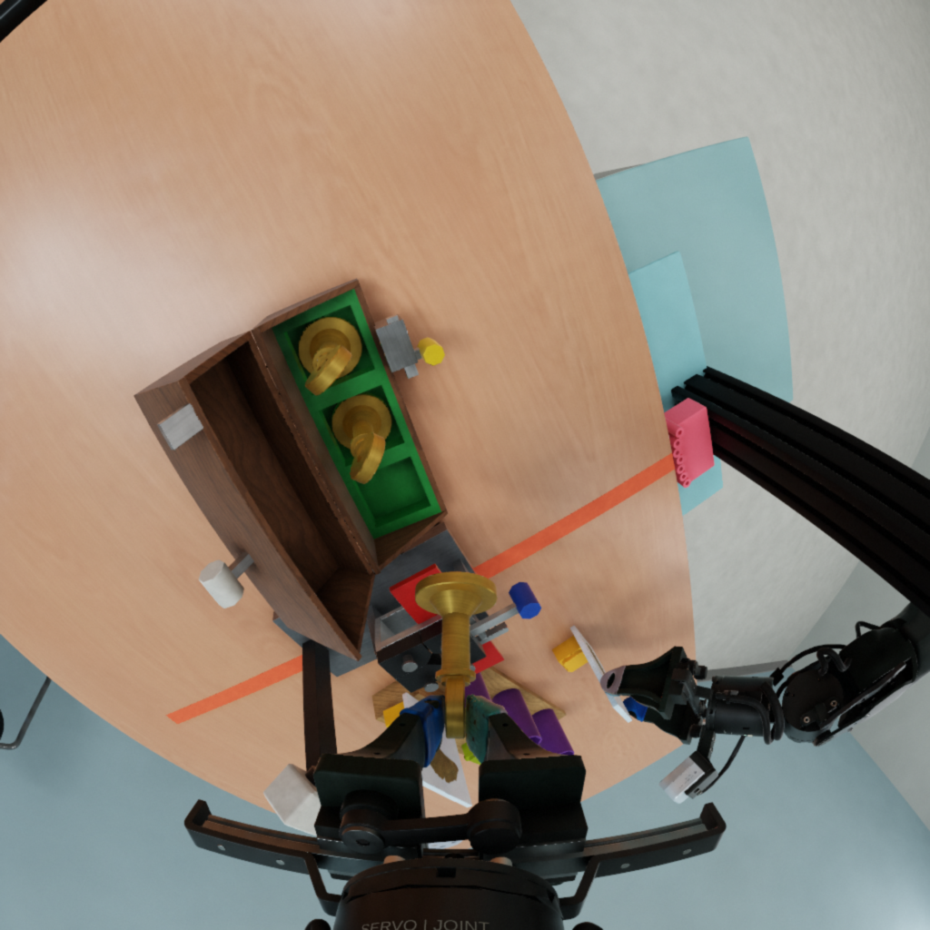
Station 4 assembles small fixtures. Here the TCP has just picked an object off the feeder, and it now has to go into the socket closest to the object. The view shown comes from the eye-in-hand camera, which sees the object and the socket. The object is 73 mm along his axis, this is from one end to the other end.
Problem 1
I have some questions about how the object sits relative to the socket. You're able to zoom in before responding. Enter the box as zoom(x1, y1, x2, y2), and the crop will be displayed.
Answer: zoom(210, 300, 670, 760)
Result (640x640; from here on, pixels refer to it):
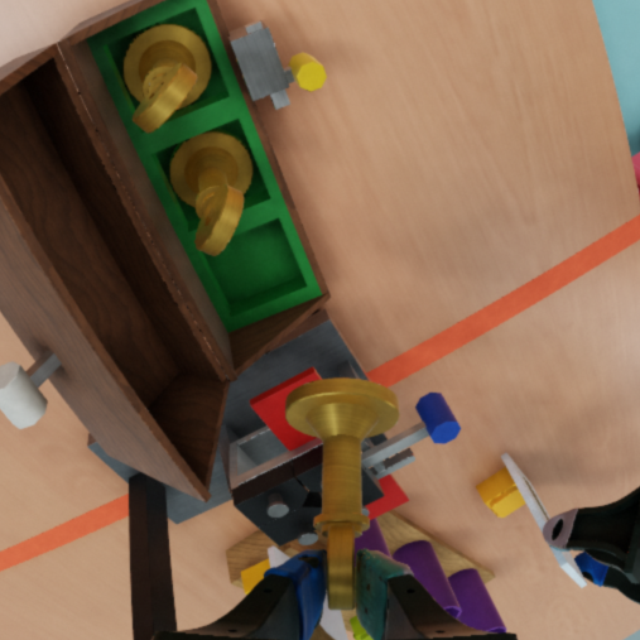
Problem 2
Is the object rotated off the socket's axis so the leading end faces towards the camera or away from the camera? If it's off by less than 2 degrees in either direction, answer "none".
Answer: Towards
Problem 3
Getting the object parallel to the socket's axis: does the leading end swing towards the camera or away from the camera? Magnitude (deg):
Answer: Away, 19 degrees
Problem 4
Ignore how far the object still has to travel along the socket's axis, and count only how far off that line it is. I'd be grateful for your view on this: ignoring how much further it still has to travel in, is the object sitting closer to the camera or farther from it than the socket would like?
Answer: closer
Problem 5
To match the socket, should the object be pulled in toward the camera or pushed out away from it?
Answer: Pushed out
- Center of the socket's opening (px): (253,269)
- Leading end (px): (342,403)
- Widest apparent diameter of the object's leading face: 113 px
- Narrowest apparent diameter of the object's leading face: 49 px
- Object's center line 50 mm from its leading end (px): (341,540)
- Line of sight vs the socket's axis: 30 degrees
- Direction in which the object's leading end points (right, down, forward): [0.00, -0.75, 0.66]
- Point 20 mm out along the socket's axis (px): (259,290)
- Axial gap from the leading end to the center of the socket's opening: 112.8 mm
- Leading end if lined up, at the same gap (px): (295,424)
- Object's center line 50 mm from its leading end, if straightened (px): (383,511)
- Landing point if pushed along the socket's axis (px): (287,253)
